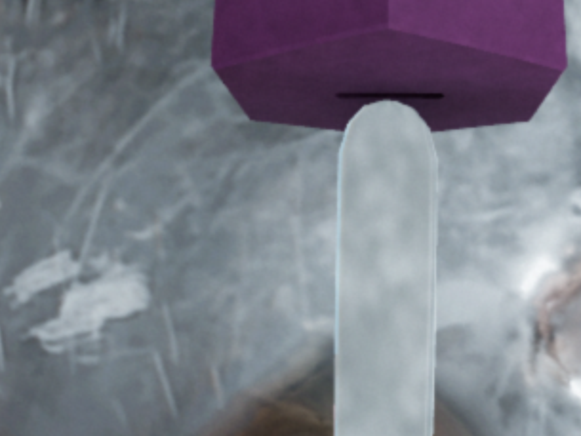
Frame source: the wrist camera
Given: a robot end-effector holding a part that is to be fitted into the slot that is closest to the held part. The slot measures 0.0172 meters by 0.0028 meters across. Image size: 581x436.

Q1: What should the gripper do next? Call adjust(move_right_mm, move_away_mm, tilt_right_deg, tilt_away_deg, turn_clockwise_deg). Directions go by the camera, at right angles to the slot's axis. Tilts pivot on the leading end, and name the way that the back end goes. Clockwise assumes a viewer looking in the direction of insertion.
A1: adjust(0.0, -2.2, 1, 0, -9)
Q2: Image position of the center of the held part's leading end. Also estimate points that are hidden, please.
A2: (389, 101)
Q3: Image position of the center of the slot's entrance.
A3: (389, 95)
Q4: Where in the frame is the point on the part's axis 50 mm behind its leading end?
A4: (384, 419)
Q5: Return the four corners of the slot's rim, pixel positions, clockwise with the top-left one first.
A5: (333, 93), (445, 93), (443, 98), (334, 98)
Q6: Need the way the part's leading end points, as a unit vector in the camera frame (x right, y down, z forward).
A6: [0.02, -1.00, 0.01]
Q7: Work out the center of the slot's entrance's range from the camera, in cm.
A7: 11.9 cm
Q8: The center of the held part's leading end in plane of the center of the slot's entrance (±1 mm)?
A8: Yes
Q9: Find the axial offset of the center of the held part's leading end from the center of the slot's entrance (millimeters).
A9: 0 mm
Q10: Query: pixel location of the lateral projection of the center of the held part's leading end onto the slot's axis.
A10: (389, 97)
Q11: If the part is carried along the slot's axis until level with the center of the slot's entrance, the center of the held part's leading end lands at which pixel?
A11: (389, 99)
